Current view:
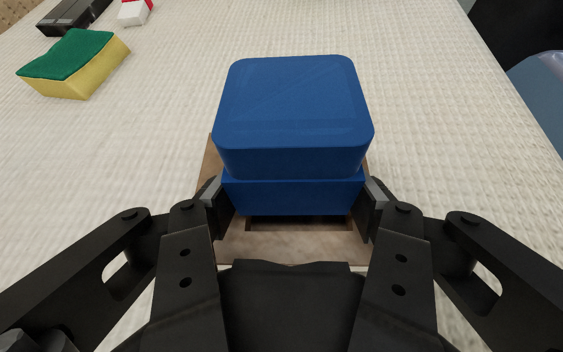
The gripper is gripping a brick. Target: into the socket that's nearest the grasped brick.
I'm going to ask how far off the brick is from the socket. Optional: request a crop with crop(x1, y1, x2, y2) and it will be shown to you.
crop(220, 80, 460, 320)
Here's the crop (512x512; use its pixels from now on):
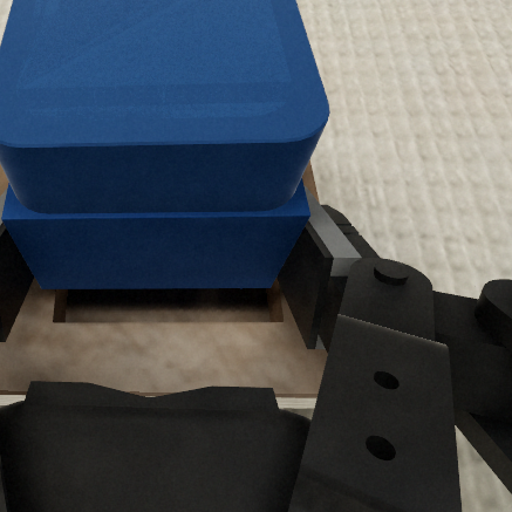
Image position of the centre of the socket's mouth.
(164, 219)
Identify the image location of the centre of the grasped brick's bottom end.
(153, 193)
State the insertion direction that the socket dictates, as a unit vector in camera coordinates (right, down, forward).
[0.07, 0.48, 0.88]
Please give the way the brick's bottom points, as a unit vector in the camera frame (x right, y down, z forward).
[0.05, 0.54, 0.84]
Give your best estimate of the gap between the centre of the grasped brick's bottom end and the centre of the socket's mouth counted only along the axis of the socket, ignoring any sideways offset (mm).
3.7
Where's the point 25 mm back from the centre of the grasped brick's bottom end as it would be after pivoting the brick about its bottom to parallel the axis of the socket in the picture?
(151, 145)
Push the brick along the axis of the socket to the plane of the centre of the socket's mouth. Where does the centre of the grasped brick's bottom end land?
(153, 199)
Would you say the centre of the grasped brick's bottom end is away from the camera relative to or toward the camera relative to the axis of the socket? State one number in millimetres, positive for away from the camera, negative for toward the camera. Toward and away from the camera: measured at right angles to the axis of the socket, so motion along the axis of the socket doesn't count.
7.2
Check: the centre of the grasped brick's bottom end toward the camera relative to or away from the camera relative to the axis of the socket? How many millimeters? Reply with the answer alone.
7.2 mm away
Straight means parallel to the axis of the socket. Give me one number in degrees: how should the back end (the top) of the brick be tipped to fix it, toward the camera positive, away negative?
+4°
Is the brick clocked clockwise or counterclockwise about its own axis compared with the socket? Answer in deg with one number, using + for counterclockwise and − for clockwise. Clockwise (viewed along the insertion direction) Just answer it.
0
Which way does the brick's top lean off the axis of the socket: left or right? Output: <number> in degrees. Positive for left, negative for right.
-1
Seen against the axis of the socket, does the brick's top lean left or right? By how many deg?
1° right
